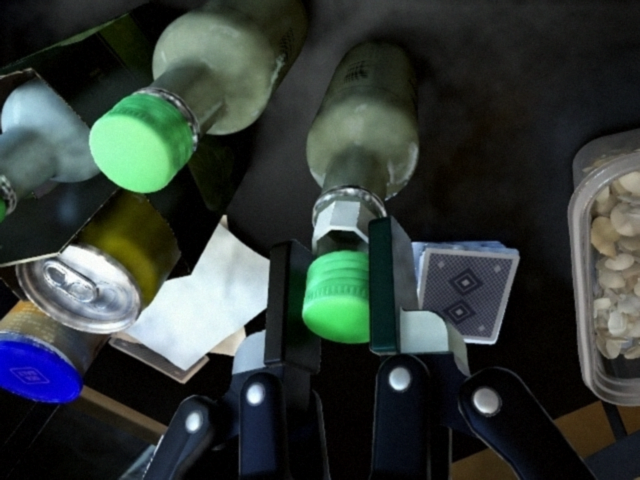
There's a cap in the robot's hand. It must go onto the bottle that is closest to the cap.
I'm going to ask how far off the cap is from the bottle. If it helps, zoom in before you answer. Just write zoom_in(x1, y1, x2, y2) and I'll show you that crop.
zoom_in(280, 190, 450, 360)
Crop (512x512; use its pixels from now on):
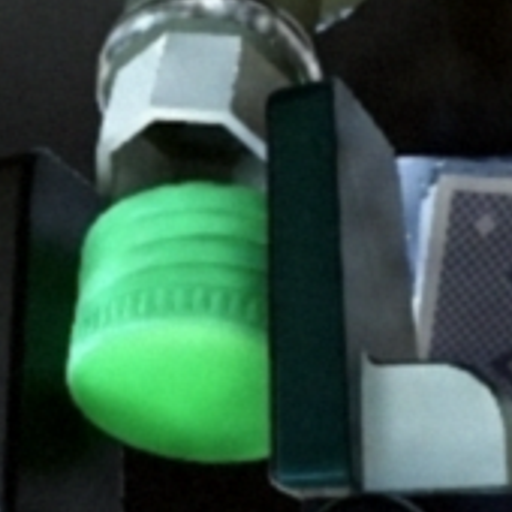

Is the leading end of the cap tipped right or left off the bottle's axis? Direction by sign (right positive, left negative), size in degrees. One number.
-3

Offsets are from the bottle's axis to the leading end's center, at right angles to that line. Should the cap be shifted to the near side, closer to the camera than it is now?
Yes

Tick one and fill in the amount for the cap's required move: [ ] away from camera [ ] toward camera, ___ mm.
Toward camera, 2.3 mm

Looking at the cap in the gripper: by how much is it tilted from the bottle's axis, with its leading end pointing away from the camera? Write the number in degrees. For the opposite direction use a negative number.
-12

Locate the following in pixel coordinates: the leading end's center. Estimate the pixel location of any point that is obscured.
(213, 253)

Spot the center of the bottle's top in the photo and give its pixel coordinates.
(188, 185)

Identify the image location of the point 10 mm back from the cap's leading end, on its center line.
(205, 337)

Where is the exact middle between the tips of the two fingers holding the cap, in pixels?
(195, 163)

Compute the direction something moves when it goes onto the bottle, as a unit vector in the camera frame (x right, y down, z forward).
[0.16, -0.60, 0.78]

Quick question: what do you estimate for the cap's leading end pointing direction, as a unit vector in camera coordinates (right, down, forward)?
[0.12, -0.76, 0.64]

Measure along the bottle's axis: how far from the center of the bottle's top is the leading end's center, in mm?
7.1 mm

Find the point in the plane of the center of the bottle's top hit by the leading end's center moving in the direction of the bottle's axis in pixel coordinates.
(220, 208)

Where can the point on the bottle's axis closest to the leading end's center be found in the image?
(179, 229)

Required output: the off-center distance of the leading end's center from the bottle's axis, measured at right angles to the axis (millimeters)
4.4
